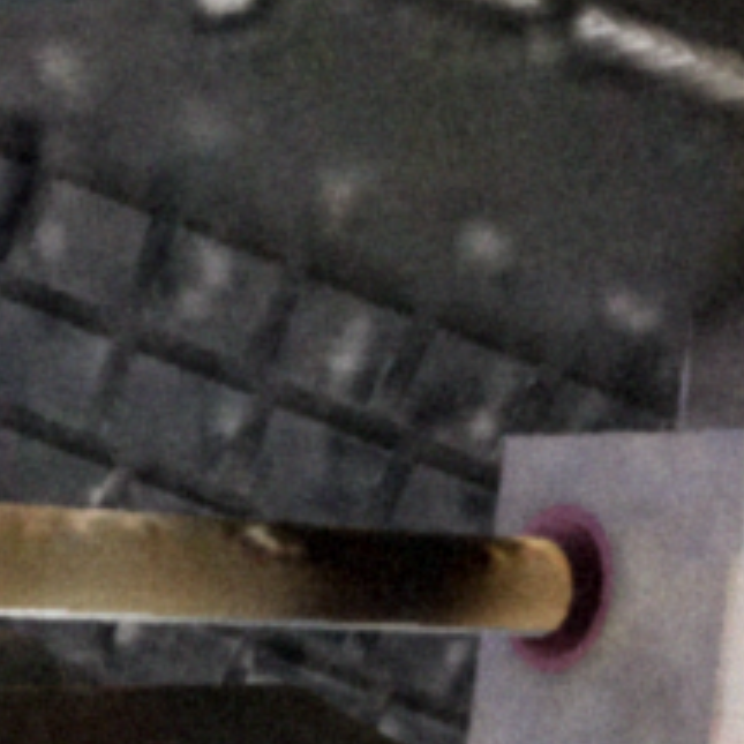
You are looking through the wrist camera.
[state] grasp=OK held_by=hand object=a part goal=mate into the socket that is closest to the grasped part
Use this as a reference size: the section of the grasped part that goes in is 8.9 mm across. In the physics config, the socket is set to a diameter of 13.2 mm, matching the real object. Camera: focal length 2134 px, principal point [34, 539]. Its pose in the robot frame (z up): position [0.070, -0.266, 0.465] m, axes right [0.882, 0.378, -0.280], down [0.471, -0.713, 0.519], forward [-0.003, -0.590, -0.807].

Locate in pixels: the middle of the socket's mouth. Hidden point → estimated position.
[555, 587]
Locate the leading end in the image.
[539, 587]
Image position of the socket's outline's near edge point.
[602, 595]
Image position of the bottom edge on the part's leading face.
[534, 636]
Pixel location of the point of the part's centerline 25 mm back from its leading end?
[317, 576]
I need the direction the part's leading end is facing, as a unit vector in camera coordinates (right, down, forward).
[0.87, 0.05, 0.48]
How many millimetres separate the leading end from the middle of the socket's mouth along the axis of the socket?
4.1 mm
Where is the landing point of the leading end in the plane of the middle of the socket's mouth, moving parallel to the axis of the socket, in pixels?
[575, 592]
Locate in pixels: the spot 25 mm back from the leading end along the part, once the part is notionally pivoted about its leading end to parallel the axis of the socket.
[307, 550]
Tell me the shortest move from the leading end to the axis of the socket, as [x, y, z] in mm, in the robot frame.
[-1.2, -1.7, -2.0]
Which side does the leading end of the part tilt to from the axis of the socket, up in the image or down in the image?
Up
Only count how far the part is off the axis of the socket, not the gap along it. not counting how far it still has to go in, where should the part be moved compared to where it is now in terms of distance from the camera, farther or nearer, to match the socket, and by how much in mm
farther, 2.9 mm
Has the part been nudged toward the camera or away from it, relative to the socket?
Toward it
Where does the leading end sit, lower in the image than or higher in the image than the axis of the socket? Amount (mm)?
0.2 mm lower
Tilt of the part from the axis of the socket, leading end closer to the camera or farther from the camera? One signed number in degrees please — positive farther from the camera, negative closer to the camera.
5
